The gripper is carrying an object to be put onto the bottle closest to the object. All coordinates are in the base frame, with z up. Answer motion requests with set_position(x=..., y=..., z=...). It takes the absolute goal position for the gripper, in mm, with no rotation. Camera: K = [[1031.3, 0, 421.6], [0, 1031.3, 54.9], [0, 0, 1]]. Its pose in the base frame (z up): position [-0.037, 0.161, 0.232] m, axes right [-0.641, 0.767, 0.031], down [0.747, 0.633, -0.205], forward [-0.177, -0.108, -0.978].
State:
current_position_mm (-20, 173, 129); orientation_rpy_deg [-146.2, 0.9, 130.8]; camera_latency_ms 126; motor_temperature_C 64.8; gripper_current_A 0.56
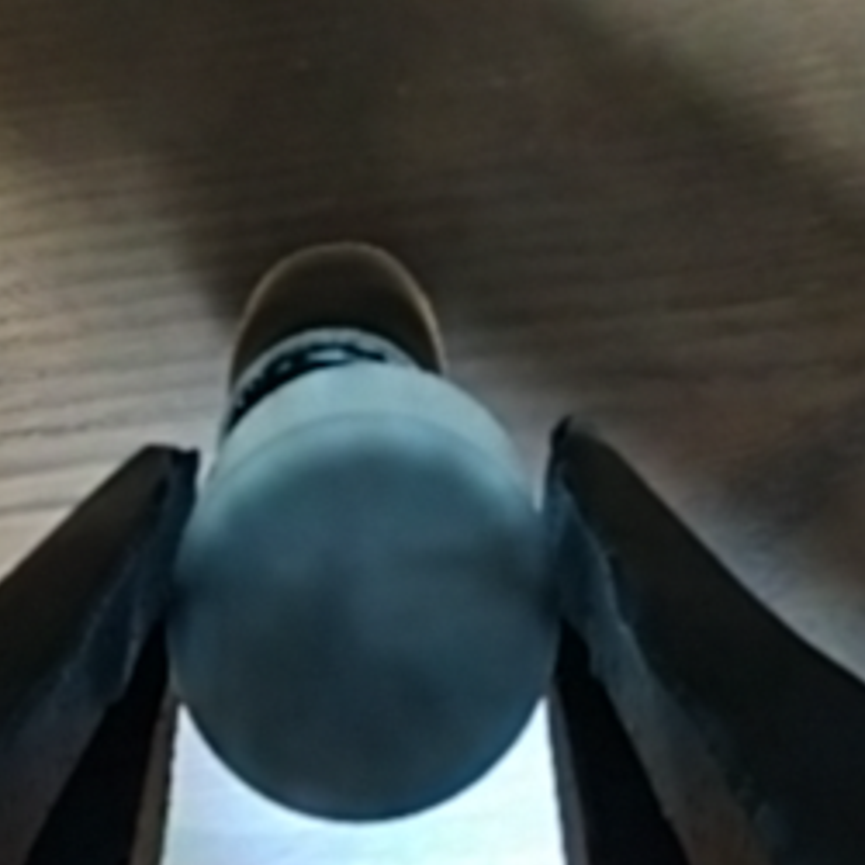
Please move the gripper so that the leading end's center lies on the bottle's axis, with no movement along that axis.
set_position(x=-17, y=169, z=129)

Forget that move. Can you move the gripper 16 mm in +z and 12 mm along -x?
set_position(x=-32, y=173, z=145)
